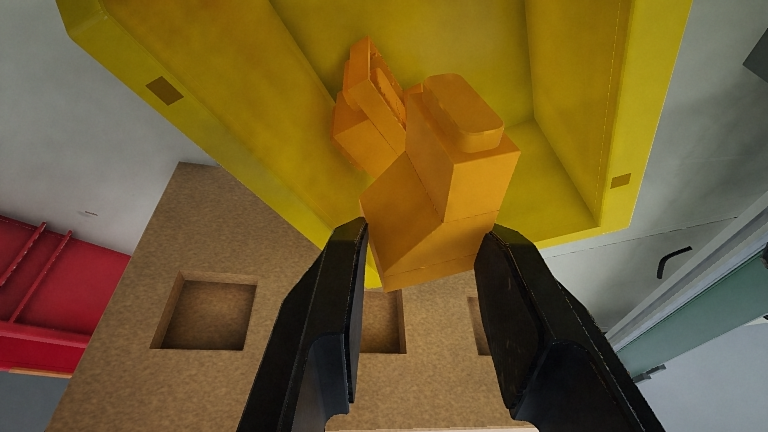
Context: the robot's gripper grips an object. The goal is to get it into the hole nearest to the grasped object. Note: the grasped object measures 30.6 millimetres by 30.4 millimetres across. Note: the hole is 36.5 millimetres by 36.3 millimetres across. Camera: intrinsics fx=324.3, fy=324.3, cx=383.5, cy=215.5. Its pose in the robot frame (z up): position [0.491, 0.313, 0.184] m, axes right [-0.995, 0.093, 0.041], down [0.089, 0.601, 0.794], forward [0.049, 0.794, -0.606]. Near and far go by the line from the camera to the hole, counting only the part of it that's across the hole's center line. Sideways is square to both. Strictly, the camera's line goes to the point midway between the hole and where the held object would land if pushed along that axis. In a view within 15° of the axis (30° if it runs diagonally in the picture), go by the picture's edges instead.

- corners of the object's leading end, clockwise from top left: (361, 218), (440, 200), (477, 268), (384, 293)
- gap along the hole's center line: 70 mm
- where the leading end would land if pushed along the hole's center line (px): (374, 316)
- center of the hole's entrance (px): (368, 315)

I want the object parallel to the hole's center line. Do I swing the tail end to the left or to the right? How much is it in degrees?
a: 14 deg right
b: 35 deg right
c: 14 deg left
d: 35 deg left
a
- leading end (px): (415, 241)
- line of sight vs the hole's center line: 23 deg

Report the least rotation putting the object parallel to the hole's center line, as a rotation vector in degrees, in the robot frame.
[-3, 1, -14]

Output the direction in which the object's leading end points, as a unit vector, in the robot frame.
[0.08, 1.00, 0.06]
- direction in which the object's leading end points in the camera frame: [0.02, 0.65, 0.76]

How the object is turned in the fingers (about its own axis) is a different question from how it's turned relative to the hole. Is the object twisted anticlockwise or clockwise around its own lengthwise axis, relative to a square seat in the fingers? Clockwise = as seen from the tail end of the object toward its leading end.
anticlockwise

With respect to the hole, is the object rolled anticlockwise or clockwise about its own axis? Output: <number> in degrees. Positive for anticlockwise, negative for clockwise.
13

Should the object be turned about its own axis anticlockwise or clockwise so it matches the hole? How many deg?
clockwise, 13 deg

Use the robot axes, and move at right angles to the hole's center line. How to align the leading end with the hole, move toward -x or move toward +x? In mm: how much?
+x, 3 mm

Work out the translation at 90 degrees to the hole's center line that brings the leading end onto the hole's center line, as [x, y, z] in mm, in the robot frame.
[2.8, -0.9, -0.7]

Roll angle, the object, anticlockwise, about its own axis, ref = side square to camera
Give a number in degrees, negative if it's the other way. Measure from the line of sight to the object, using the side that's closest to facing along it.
24
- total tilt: 14 deg
